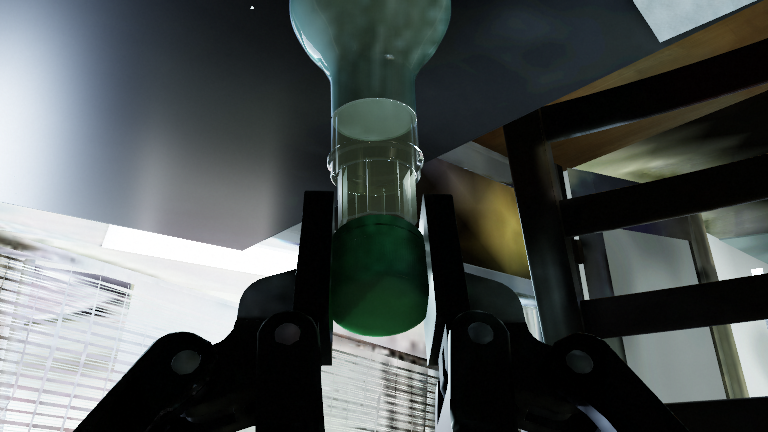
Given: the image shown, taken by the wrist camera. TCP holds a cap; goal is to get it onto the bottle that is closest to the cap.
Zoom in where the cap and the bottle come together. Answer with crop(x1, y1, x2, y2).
crop(270, 160, 450, 340)
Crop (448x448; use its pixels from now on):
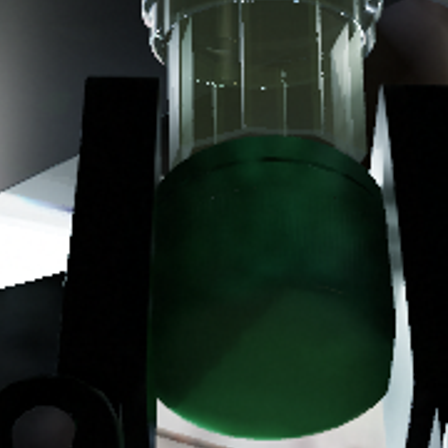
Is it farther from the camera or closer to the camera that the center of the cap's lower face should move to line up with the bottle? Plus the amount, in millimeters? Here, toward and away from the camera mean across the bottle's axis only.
0.6 mm closer
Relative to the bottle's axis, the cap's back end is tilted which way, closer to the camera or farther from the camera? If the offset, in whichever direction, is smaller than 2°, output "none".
Closer
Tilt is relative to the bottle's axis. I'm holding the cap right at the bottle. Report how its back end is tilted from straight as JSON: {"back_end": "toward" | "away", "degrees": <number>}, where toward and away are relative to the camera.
{"back_end": "toward", "degrees": 26}
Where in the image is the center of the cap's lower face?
(267, 224)
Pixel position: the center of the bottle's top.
(267, 163)
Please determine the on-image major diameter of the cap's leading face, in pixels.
244
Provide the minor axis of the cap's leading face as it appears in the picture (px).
170
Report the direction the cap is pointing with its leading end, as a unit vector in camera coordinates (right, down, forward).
[-0.03, -0.68, 0.73]
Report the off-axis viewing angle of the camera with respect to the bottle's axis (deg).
70
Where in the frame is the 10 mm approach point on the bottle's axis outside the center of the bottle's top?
(269, 255)
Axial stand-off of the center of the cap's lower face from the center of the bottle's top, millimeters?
6.4 mm
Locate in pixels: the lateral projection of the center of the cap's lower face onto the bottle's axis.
(268, 222)
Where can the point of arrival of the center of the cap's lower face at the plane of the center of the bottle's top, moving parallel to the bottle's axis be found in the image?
(265, 165)
